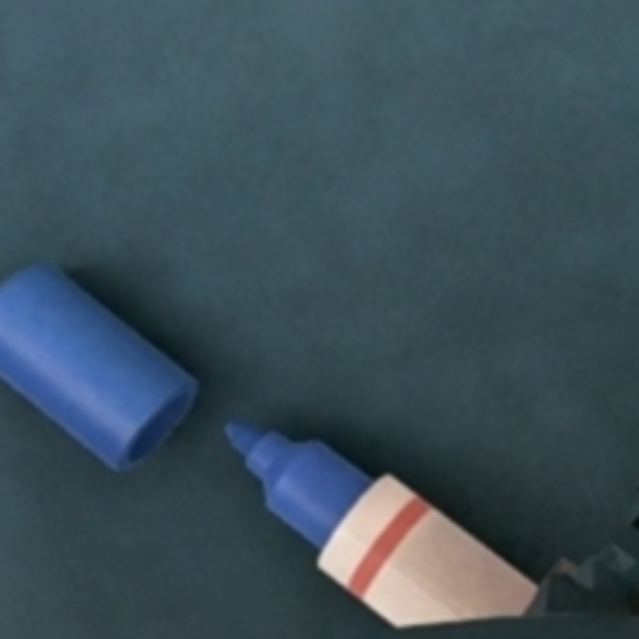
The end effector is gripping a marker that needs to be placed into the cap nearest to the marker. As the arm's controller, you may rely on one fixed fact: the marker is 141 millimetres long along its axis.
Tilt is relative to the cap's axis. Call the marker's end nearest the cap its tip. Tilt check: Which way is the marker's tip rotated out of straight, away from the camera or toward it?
The tip is rotated 7° away from the camera.
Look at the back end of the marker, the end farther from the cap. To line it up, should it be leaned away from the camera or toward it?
Away
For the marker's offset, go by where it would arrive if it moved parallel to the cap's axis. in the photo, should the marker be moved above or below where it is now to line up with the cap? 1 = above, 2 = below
2
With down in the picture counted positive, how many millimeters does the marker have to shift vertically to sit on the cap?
7.3 mm
